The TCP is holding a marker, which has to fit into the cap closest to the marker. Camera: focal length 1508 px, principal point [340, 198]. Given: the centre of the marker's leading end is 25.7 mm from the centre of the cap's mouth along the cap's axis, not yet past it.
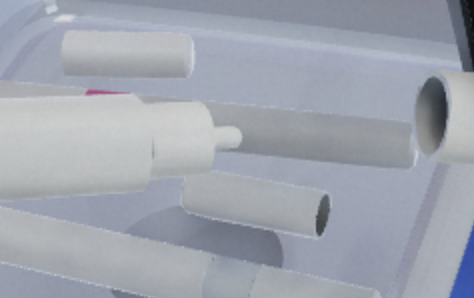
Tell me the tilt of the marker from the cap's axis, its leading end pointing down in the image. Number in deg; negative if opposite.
-6
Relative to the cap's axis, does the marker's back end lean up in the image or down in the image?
Down
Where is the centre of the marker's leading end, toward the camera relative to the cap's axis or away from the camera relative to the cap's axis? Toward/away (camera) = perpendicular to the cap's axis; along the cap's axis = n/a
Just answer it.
Away
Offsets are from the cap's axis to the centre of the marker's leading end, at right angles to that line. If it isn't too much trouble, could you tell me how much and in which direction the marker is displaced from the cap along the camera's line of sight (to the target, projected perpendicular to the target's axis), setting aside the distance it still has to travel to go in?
6.6 mm away from the camera
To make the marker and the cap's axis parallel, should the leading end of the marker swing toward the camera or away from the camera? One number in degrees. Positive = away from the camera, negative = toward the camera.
-8
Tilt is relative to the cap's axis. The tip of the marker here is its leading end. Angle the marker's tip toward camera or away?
toward
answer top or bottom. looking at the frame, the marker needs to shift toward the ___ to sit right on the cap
top
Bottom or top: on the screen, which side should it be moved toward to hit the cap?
top
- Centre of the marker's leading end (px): [241, 136]
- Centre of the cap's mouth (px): [431, 115]
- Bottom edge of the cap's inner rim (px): [428, 155]
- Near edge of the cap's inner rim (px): [447, 116]
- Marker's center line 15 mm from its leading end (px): [140, 142]
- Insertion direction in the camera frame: [0.94, 0.04, 0.35]
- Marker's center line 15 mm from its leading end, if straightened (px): [135, 130]
